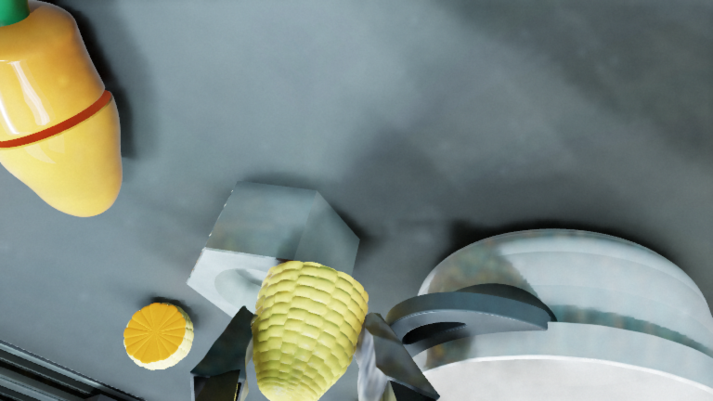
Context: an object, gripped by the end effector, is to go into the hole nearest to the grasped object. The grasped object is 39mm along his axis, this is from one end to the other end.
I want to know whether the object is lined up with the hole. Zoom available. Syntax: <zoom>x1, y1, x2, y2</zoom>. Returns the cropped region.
<zoom>100, 41, 460, 401</zoom>
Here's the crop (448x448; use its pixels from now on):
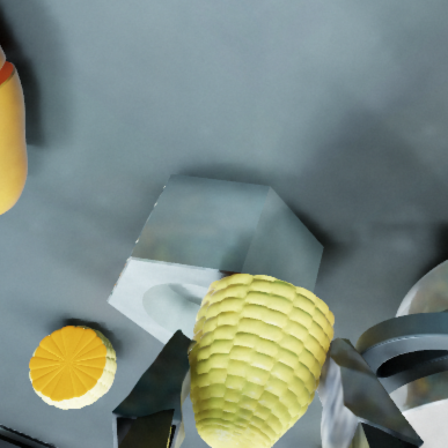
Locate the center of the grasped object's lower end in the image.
[270, 309]
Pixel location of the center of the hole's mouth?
[202, 317]
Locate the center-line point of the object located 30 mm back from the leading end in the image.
[241, 414]
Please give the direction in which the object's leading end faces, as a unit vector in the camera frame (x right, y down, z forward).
[0.19, -0.75, 0.64]
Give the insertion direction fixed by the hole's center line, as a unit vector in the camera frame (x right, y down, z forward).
[0.19, -0.74, 0.64]
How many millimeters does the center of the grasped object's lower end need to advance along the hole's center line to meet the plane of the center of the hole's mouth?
4 mm
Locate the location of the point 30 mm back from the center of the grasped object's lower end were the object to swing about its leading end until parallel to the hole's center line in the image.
[240, 414]
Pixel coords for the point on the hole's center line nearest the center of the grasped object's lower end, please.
[198, 328]
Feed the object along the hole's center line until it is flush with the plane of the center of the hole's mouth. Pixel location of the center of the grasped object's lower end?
[273, 297]
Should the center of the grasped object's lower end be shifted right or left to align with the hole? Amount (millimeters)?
Left, 18 mm
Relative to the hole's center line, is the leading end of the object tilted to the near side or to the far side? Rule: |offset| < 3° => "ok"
ok
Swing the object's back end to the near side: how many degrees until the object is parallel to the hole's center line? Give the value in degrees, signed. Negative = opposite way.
0
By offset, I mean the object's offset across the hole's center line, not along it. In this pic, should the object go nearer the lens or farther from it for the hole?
Farther
